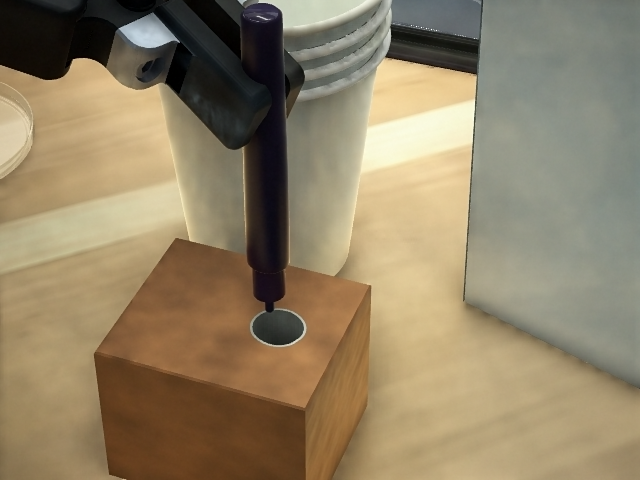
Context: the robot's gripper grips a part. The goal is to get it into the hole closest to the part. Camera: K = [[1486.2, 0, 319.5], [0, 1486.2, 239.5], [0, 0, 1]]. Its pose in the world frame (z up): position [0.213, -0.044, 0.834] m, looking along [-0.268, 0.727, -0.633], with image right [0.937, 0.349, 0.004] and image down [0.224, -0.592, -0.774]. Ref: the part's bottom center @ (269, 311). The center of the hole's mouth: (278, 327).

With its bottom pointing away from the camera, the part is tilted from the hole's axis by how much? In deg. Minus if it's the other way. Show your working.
Bottom at (269, 311)
50 mm back along its center line: (264, 169)
If it were straight, that would be at (266, 170)
The difference has a component of 1.3 px away from the camera
At about 2.26 px/mm, that's 1.3 / 2.26 = 0.6 mm
Its tail end leans asin(0.6 / 50) = 1° that way, so its bottom points toward the camera
Final answer: -1
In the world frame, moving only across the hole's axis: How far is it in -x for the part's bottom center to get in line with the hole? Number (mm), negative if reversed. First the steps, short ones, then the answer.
Move right ≈ 2.3 mm, along [0.92, 0.38, 0.00]
Move away from the camera ≈ -5.2 mm, along [-0.38, 0.92, 0.00]
x: 2.3 × 0.92 + -5.2 × -0.38 = 4.1 mm
Final answer: -4.1
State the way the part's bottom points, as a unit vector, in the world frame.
[0.01, -0.01, -1.00]
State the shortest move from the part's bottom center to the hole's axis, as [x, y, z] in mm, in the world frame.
[4.1, -3.9, 0.0]
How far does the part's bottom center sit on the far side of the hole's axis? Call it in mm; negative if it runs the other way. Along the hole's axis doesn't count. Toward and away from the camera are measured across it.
5.2
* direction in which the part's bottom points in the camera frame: [0.01, 0.78, 0.62]
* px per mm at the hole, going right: 3.5
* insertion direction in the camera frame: [0.00, 0.77, 0.63]
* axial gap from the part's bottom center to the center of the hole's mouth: 1.3 mm
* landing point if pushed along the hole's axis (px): (269, 315)
